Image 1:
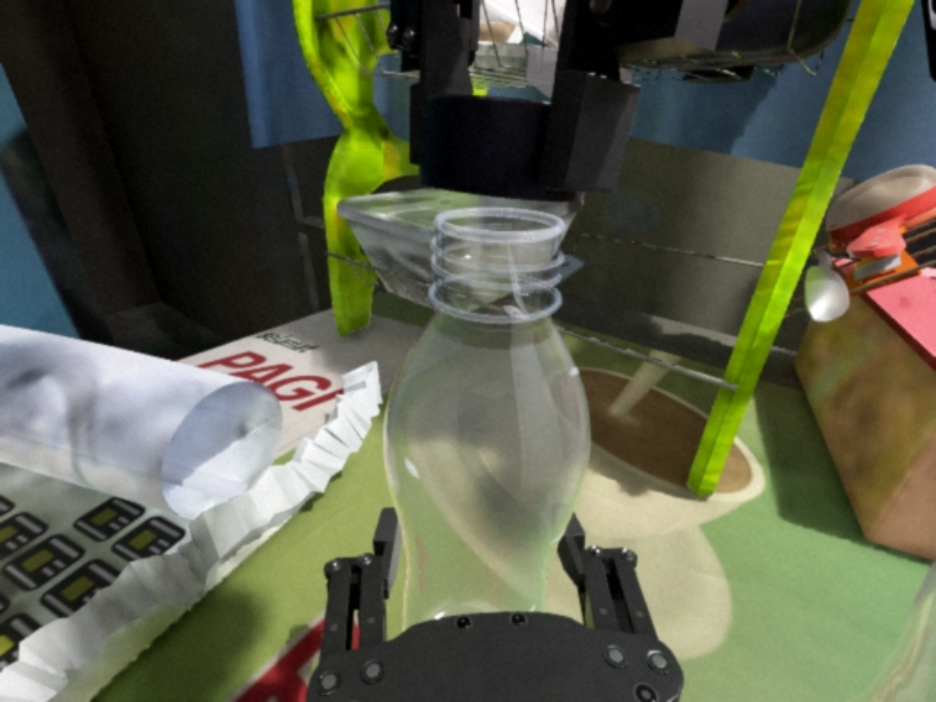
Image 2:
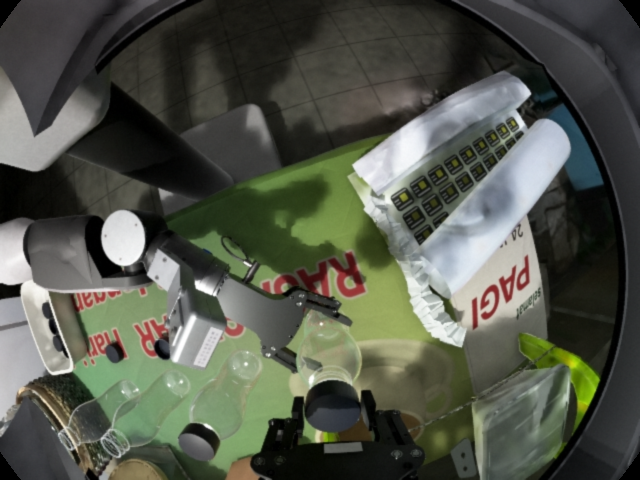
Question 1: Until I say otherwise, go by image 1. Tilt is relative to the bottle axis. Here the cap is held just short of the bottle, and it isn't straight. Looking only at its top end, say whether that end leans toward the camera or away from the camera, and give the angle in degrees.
Away from the camera, 3°
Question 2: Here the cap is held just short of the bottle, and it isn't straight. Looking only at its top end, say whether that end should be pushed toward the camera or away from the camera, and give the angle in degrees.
Toward the camera, 3°
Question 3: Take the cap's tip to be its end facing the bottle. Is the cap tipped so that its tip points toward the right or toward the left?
Its tip points toward the left.
